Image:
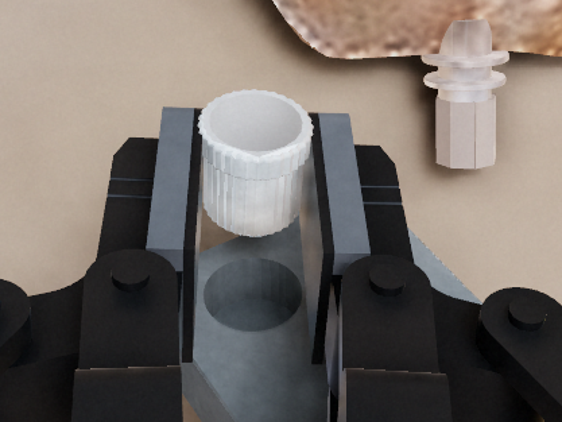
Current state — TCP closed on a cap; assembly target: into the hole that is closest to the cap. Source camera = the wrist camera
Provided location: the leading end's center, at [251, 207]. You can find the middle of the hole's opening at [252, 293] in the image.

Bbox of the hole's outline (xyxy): [203, 258, 302, 331]
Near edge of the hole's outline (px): [253, 331]
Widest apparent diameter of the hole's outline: 99 px
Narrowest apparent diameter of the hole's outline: 73 px
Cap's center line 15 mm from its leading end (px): [255, 136]
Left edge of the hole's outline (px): [202, 295]
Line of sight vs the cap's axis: 48°
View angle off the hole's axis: 43°
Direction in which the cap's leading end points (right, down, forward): [-0.10, 0.78, 0.62]
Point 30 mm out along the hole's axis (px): [248, 163]
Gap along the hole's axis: 18.9 mm
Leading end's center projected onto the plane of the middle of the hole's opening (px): [253, 286]
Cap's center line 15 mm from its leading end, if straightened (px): [249, 137]
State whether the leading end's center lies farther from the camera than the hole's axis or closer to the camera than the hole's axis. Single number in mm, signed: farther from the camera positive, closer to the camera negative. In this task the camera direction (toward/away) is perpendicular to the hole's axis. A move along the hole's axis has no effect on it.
1.7
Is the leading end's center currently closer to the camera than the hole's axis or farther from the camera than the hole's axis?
Farther
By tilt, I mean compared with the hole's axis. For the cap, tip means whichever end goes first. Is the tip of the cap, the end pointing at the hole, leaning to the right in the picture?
No
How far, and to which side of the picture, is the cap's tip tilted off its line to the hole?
4° to the left
